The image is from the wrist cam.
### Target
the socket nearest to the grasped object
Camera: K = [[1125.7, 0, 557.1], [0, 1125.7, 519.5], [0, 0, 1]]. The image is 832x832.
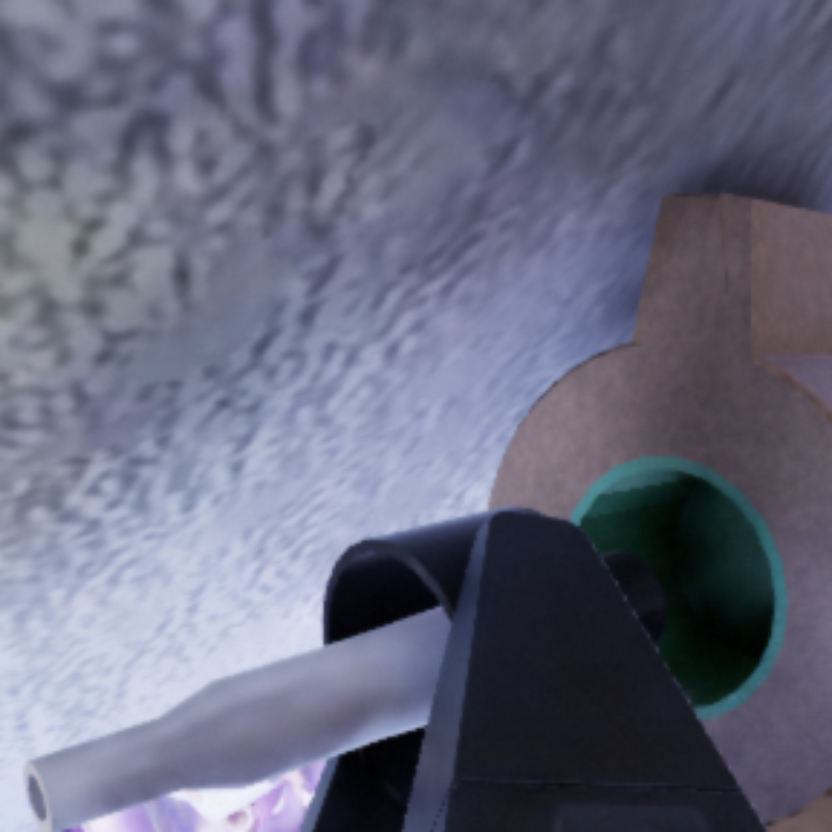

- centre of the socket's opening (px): [665, 589]
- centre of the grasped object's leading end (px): [627, 601]
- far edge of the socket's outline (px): [575, 617]
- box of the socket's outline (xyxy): [570, 468, 773, 709]
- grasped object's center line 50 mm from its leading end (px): [270, 720]
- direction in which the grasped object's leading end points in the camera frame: [0.74, -0.19, 0.64]
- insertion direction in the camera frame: [0.62, -0.12, 0.77]
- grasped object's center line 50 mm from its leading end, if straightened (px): [318, 696]
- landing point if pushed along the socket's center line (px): [665, 589]
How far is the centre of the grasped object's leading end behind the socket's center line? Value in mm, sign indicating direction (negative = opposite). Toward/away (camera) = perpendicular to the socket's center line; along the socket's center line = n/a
0
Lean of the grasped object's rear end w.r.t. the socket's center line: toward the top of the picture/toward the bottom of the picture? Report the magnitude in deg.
down, 1°
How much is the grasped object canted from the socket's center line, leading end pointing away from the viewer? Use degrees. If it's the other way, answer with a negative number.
-11
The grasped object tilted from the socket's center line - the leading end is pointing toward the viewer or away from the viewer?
toward
